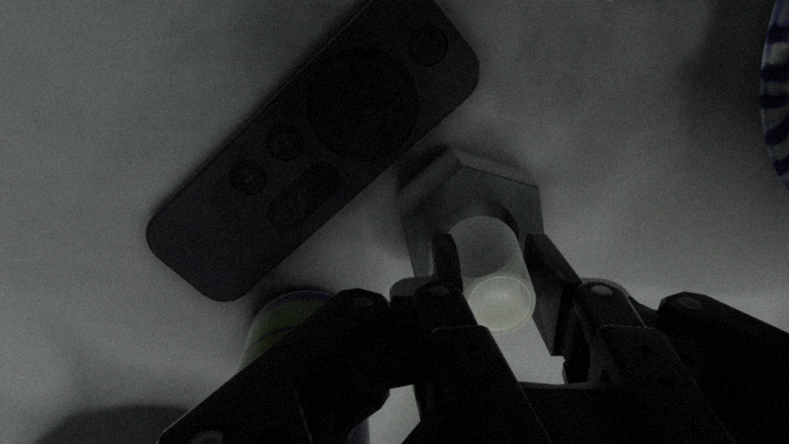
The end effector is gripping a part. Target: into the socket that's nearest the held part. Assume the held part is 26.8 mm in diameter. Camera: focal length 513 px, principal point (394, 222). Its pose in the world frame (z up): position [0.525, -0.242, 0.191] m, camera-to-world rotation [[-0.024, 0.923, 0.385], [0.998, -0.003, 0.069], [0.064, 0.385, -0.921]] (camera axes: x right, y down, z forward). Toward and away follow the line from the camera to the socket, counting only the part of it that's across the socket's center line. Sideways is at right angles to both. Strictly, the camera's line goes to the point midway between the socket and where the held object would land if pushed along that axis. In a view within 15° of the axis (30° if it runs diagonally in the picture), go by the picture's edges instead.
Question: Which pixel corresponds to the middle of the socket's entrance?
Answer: (476, 239)

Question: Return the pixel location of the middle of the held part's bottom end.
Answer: (479, 250)

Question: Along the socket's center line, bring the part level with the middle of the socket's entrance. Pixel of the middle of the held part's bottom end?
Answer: (476, 245)

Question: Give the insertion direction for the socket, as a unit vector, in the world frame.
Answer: [0.00, 0.00, -1.00]

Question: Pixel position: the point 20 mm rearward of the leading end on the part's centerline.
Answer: (489, 279)

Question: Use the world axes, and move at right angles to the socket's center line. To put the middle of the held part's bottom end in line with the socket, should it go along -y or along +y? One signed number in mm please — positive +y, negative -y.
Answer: -0.3

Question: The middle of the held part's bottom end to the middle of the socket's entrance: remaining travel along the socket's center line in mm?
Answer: 4.7 mm

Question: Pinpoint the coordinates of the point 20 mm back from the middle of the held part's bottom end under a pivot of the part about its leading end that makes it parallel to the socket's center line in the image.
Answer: (493, 278)

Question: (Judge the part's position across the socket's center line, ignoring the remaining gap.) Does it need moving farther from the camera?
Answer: No.

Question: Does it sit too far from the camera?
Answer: Yes.

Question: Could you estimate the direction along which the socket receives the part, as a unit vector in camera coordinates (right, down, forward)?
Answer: [-0.06, -0.39, 0.92]

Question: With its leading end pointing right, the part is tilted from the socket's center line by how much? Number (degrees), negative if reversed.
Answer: 3

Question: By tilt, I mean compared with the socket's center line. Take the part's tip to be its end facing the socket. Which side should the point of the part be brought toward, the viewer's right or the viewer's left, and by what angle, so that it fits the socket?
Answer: The viewer's left, 3°

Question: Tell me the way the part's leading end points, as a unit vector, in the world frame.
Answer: [-0.01, 0.06, -1.00]
